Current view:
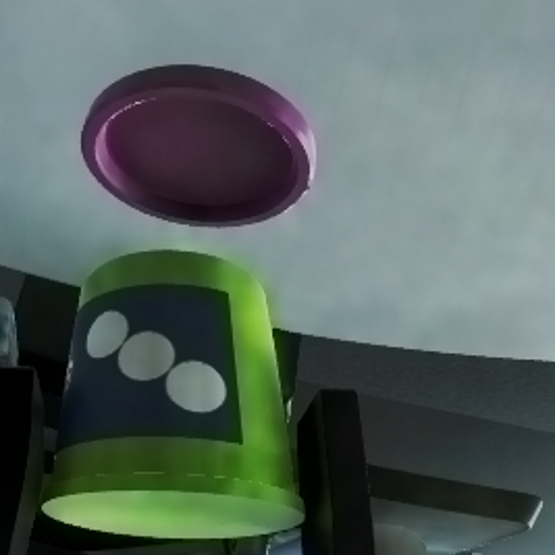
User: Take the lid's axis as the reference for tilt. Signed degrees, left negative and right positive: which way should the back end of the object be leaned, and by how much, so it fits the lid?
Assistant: -8°

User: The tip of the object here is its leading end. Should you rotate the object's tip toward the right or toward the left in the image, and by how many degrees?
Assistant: Toward the right, 8°

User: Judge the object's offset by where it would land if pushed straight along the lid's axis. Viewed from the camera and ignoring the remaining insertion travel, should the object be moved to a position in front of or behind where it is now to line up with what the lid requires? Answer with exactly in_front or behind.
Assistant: in_front

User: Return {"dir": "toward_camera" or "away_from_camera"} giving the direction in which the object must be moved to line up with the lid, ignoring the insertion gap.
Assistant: {"dir": "toward_camera"}
